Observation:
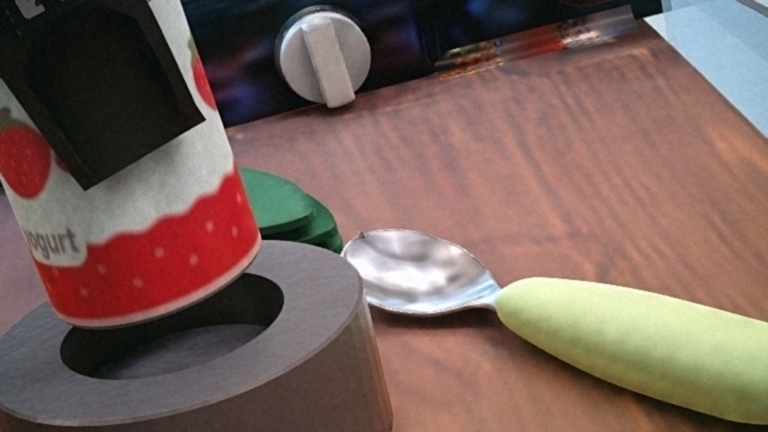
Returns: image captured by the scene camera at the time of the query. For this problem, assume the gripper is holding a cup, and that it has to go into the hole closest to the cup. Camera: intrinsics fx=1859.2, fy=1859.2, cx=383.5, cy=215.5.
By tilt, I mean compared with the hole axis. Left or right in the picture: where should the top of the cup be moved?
Right
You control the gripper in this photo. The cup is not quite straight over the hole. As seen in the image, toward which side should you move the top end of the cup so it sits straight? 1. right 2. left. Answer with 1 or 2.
1
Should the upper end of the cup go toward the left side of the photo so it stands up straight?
No
